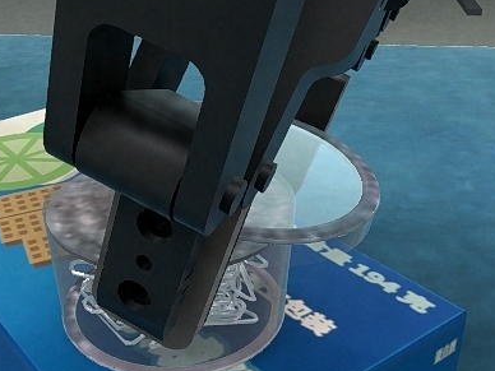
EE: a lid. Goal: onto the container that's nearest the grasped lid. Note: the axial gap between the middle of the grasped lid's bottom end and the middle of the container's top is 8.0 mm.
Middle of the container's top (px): (169, 203)
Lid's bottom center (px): (235, 183)
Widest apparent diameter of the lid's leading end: 279 px
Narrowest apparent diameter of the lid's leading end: 134 px
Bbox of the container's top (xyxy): [42, 152, 297, 272]
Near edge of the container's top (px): (164, 273)
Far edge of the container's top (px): (173, 152)
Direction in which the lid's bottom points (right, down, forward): [-0.15, 0.85, 0.50]
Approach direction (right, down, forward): [0.03, 0.89, 0.45]
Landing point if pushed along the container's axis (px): (234, 215)
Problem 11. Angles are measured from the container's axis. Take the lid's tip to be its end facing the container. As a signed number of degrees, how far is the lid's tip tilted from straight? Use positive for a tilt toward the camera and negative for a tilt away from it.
-3°
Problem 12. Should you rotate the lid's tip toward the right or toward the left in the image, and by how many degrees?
Toward the right, 10°
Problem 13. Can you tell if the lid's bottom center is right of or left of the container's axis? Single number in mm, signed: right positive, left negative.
14.8
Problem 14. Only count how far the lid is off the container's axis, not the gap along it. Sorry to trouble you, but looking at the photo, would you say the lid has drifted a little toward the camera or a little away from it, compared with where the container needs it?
toward
